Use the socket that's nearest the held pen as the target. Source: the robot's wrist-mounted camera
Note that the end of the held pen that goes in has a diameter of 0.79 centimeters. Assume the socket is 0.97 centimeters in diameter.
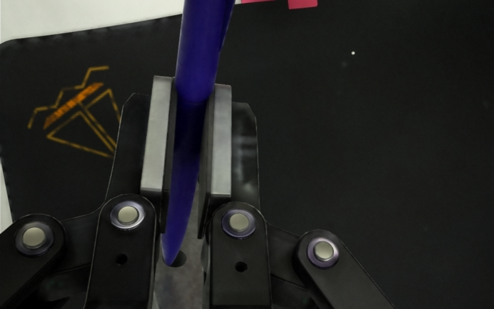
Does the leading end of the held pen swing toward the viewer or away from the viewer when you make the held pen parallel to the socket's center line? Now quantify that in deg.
12.8° toward
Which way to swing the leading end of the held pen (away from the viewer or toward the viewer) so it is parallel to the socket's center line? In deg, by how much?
12.8° toward
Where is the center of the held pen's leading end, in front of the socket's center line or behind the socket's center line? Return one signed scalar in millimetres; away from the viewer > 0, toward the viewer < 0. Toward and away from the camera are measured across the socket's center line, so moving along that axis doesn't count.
-5.8
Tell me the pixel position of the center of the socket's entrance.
(174, 258)
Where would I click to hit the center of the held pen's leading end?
(168, 263)
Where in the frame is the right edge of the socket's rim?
(186, 259)
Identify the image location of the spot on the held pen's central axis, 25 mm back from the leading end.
(174, 226)
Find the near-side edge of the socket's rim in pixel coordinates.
(173, 267)
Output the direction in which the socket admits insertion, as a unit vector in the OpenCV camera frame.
[-0.19, 0.81, 0.56]
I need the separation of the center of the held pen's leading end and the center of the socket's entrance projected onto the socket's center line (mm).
3.0
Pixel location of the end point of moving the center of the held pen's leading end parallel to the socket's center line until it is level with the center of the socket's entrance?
(167, 268)
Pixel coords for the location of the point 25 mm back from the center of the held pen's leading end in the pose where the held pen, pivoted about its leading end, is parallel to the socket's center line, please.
(175, 214)
